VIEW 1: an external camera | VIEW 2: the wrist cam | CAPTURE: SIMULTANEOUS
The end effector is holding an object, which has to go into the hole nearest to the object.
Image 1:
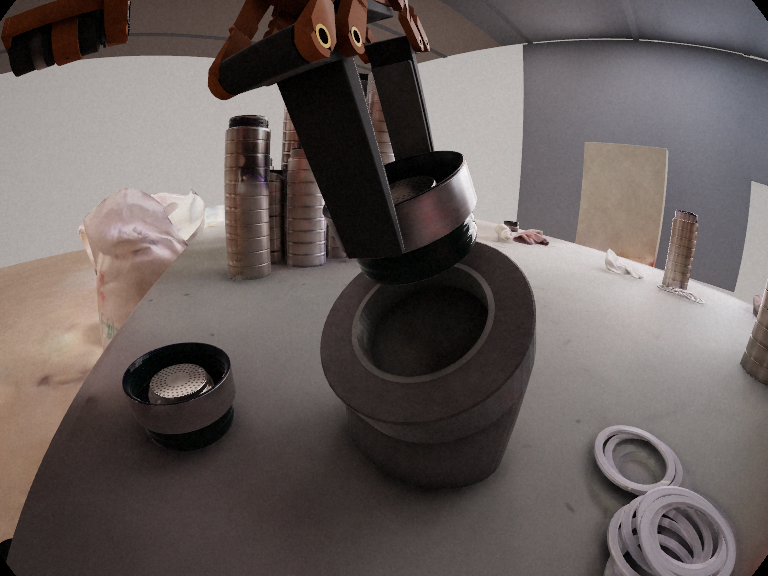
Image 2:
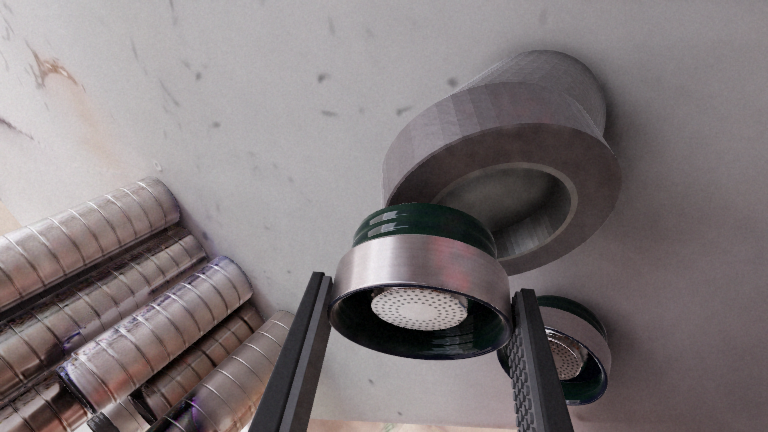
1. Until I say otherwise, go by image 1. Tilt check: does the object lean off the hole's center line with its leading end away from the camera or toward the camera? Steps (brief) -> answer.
If it were straight, the object would be seen about 52° from end-on
It's seen about 62° from end-on
Its tail end leans 62 - 52 = 10° away from the camera, so its leading end points toward the camera
Final answer: Toward

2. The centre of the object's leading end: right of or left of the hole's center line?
Right

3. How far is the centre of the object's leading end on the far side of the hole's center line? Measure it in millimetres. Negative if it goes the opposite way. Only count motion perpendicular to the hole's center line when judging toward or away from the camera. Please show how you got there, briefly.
Image 1: leading end at x=418, y=247, hole at x=419, y=314
Image 2: leading end at x=423, y=246, hole at x=497, y=219
Let g be the gap along the axis, d the offset away from image 1's camera, and s the offset to the right in image 1
s ≈ 12.4 mm
In image 1 it looks 29.6 mm out along the axis: 0.66 g + 0.75 d - 0.05 s = 29.6
In image 2 it looks -32.9 mm across the axis (right is positive): -0.99 d - 0.11 s = -32.9
Solving: g = 9.6 mm, d = 31.9 mm
Final answer: 31.9
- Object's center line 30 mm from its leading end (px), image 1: x=396, y=193
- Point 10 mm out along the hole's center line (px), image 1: x=412, y=300
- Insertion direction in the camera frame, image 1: [0.37, 0.64, 0.67]
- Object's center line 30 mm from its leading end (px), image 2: x=418, y=311
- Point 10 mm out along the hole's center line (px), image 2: x=503, y=237
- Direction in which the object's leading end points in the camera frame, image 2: [0.12, -0.79, 0.61]
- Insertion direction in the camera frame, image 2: [-0.04, -0.75, 0.66]
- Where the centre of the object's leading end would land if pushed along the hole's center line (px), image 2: x=420, y=229
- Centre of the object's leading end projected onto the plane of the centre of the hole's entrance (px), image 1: x=424, y=260
